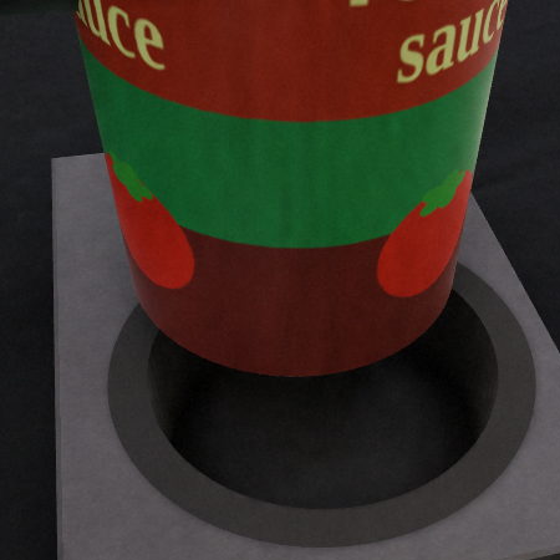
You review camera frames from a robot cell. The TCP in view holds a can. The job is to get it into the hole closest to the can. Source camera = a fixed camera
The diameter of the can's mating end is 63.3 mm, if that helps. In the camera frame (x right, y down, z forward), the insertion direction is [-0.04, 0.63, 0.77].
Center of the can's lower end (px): [295, 258]
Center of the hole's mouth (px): [324, 359]
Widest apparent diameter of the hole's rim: 350 px
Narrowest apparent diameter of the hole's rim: 262 px
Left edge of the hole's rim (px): [147, 363]
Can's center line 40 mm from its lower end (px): [293, 66]
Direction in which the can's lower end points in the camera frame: [-0.06, 0.63, 0.77]
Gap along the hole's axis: 8.3 mm
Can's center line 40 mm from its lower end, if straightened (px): [287, 66]
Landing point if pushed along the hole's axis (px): [296, 289]
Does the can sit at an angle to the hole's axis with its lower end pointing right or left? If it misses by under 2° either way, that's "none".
none
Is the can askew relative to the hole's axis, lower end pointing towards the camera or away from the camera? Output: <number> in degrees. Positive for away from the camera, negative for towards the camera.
0
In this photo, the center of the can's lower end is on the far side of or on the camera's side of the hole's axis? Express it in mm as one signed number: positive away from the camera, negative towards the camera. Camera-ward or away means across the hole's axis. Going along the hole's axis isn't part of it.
19.7
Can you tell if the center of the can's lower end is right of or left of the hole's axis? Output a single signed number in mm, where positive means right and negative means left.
-5.3
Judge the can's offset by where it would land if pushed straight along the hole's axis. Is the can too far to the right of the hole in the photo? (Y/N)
N
